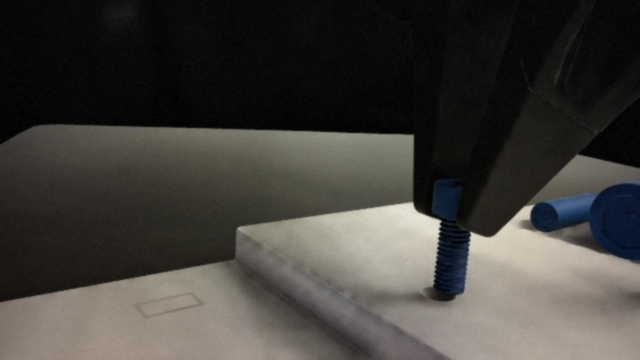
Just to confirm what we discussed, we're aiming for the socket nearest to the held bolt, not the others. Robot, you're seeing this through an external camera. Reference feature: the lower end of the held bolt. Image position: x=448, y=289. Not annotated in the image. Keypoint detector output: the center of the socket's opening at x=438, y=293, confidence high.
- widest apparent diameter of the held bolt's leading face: 32 px
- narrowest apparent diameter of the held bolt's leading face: 12 px
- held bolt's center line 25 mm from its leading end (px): x=458, y=197
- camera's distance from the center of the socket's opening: 14.6 cm
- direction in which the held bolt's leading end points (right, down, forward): [-0.05, 0.98, 0.19]
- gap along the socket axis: 2.9 mm
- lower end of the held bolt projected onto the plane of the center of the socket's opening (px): x=447, y=299
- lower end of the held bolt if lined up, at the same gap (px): x=439, y=283
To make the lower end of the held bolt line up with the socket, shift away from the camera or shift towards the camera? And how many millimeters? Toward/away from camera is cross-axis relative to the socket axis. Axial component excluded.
away, 2.8 mm
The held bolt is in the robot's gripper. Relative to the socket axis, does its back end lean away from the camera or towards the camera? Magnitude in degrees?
away, 1°
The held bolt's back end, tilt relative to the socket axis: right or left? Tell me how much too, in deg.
left, 1°
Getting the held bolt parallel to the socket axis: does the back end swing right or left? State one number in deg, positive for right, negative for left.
1
